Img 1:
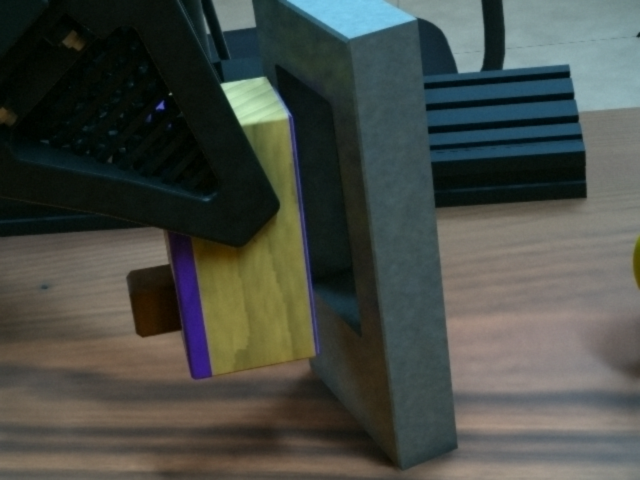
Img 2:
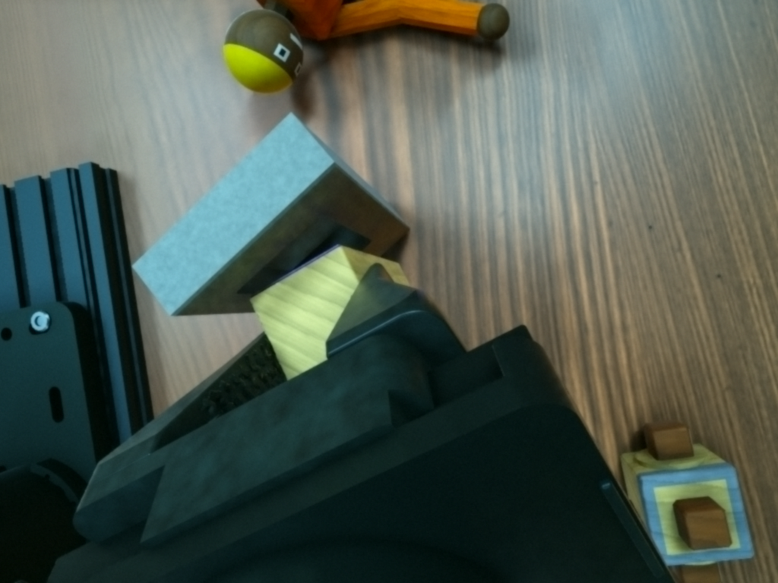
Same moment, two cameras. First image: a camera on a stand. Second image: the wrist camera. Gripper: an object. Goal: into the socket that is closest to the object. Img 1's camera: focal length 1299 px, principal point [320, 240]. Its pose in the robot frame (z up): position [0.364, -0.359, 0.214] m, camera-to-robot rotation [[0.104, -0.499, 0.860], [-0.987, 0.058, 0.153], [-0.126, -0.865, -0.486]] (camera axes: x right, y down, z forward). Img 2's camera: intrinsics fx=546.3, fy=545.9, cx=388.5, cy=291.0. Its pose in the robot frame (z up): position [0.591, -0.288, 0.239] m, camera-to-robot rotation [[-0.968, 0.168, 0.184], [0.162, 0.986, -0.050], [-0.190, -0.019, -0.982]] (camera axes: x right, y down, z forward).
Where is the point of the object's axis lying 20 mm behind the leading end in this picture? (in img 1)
[214, 230]

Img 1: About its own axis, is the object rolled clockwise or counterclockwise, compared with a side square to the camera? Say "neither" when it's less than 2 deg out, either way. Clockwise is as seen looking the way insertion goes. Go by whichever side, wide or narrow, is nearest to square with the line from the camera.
Clockwise

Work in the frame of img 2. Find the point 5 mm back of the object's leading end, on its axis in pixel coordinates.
[340, 289]

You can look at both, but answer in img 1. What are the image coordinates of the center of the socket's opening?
[318, 201]

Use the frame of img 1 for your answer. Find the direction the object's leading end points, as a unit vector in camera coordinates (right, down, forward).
[0.97, -0.17, 0.14]

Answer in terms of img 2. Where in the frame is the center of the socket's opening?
[315, 262]

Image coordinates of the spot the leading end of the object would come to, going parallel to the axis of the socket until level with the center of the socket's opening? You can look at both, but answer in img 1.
[322, 207]

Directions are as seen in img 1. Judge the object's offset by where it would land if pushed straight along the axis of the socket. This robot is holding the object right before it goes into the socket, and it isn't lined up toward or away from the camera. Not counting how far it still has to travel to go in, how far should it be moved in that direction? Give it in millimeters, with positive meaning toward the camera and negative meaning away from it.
-1.2 mm

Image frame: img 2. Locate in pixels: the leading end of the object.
[333, 276]

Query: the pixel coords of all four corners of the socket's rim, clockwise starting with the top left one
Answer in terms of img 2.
[234, 293], [320, 214], [372, 240], [311, 296]

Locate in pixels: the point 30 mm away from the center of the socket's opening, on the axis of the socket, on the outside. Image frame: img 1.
[206, 239]

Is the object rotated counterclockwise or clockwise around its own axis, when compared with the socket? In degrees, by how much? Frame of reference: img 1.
3 deg counterclockwise

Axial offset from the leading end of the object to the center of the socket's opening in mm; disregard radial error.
7.5 mm

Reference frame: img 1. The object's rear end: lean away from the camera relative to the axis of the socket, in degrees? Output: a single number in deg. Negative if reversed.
+10

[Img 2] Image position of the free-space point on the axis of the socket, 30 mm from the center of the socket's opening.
[372, 331]

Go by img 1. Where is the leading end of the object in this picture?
[294, 216]

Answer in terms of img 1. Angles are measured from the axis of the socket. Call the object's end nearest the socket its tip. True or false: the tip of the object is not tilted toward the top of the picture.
True

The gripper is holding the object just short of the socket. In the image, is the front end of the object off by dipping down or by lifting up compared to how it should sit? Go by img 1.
down

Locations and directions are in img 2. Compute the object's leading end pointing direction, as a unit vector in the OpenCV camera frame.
[-0.45, -0.88, 0.15]

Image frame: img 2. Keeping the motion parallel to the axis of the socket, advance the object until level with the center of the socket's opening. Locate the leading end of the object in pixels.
[319, 259]

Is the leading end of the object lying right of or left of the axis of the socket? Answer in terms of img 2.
Right

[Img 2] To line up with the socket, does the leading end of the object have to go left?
Yes
